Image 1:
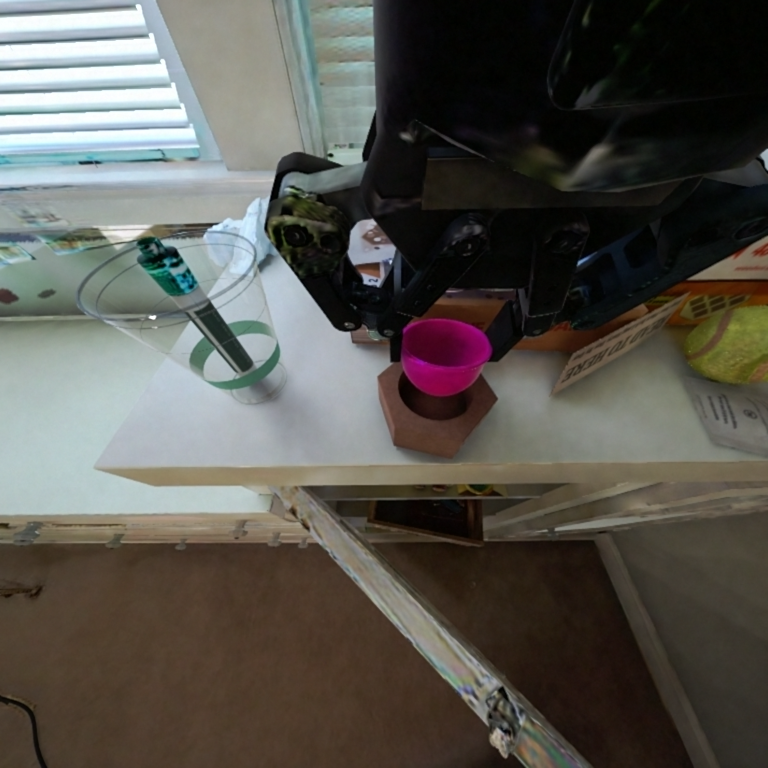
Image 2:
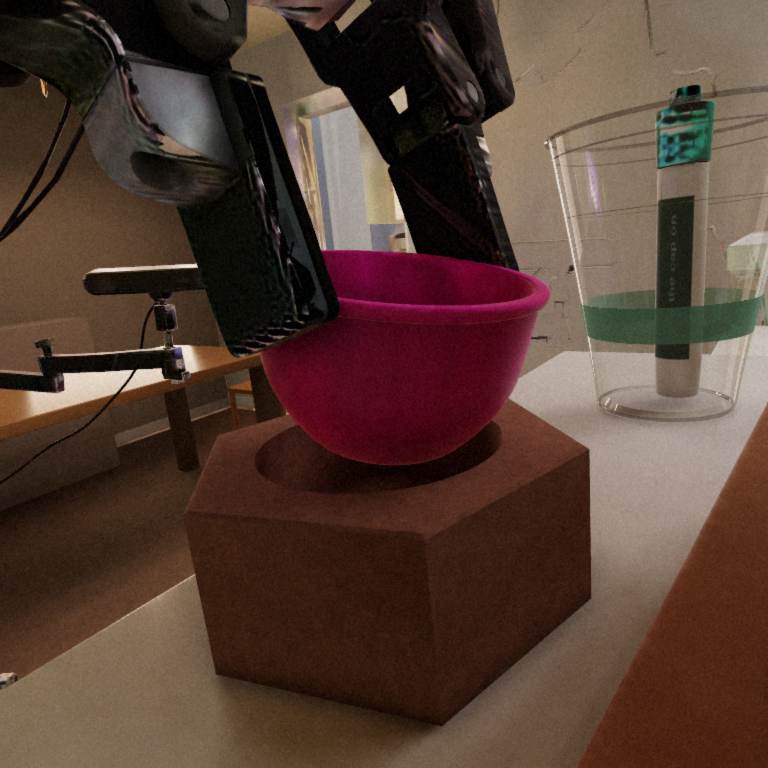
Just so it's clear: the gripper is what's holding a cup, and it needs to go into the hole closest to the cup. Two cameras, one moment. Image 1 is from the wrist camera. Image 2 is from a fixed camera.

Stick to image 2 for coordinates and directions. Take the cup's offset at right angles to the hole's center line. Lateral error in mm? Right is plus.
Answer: 1.9 mm
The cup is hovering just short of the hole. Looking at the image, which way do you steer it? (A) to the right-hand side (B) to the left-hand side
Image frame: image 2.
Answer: B
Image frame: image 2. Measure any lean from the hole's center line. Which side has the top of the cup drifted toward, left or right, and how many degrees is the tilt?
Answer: Right, 9°
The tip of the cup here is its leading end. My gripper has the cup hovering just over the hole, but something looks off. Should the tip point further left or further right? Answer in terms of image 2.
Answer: Further right.
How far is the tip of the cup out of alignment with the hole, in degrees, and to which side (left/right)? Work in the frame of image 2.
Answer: 9 degrees, left
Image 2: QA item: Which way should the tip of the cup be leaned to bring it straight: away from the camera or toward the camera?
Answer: The tip should be leaned 8° toward the camera.
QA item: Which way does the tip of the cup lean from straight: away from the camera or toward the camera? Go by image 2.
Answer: The tip leans 8° away from the camera.
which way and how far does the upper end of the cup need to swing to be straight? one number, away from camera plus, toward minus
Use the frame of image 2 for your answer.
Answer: +8°
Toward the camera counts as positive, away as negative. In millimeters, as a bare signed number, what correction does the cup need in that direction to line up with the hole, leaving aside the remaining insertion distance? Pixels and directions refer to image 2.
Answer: -2.8
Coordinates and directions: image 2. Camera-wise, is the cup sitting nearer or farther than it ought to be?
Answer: nearer
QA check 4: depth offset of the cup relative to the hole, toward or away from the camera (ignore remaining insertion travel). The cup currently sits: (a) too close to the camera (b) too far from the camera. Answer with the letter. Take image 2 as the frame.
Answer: a
